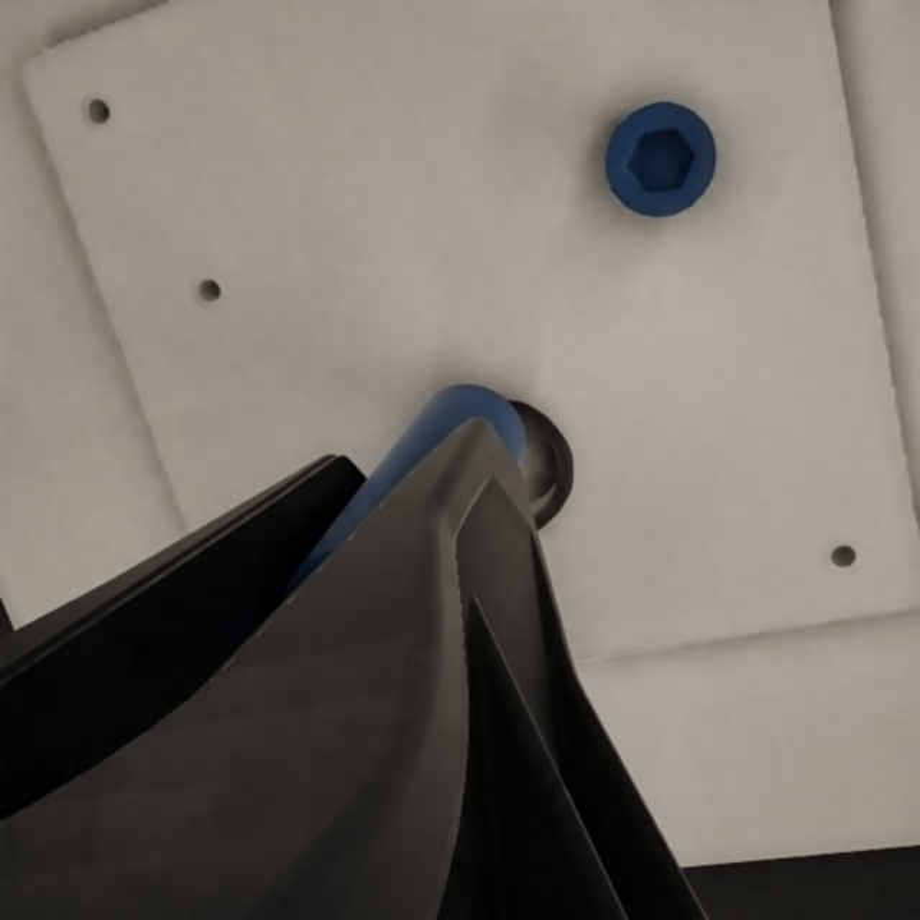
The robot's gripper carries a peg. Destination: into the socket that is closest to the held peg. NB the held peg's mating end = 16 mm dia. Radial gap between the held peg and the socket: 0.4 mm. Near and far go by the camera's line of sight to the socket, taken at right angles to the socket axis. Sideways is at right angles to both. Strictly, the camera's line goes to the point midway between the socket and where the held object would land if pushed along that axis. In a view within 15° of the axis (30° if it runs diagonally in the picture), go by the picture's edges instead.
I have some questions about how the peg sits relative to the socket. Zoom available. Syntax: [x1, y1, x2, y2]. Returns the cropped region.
[340, 240, 680, 580]
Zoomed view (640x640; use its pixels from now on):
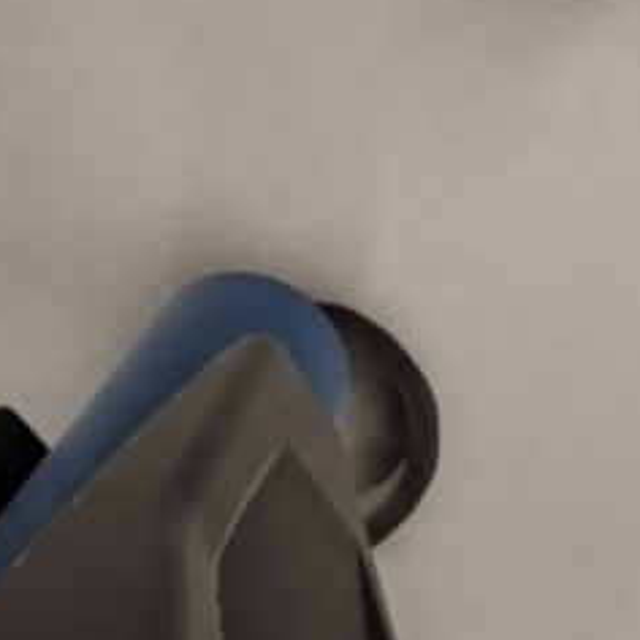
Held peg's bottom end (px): (245, 372)
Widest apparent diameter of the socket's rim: 213 px
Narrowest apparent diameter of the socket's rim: 198 px
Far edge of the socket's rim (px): (252, 517)

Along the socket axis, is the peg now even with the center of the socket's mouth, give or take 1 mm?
No
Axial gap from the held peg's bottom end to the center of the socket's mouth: 9.2 mm
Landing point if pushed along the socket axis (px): (266, 342)

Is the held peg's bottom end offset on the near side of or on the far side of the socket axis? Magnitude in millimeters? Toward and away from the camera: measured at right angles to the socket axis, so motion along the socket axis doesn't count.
5.0 mm to the near side

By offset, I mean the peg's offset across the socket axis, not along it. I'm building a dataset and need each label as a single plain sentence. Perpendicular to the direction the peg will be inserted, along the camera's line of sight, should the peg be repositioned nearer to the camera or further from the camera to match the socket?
It should be repositioned further from the camera.

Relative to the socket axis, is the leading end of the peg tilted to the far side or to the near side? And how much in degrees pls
6° to the near side

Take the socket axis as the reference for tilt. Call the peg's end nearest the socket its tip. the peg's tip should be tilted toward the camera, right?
no
